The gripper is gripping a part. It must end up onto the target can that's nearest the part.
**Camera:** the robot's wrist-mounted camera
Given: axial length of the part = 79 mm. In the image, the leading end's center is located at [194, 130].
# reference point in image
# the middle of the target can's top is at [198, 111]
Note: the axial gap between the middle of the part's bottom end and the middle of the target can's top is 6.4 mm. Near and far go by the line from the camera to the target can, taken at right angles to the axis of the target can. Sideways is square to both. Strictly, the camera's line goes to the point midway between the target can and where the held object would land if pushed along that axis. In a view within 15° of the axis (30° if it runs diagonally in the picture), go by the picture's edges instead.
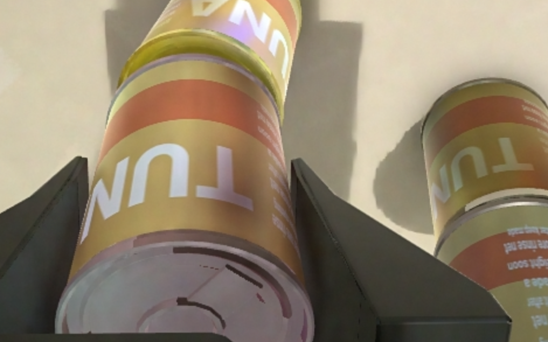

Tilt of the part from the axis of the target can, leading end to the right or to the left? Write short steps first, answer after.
Leading end at [194, 130]
50 mm back along its center line: [190, 243]
If it were straight, that would be at [148, 237]
The difference has a component of 40.6 px to the right
At about 4.07 px/mm, that's 40.6 / 4.07 = 10.0 mm
Its back end leans asin(10.0 / 50) = 12° that way, so its leading end points to the left
Answer: left
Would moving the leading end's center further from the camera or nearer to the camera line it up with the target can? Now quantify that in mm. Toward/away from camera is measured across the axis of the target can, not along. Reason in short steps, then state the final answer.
Leading end at [194, 130], target can at [198, 111]
Gap along the axis ≈ 6.4 mm
Pushed straight on, it lands at [198, 119]
Its miss has a component of 7.9 px further from the camera
Scale that way ≈ 2.63 px/mm
Offset = 7.9 / 2.63 = 3.0 mm
Answer: nearer, 3.0 mm
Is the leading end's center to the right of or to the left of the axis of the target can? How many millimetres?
right, 1.2 mm
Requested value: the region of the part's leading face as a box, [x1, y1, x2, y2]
[106, 52, 280, 196]
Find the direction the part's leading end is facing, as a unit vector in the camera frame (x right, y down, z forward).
[-0.03, -0.57, 0.82]
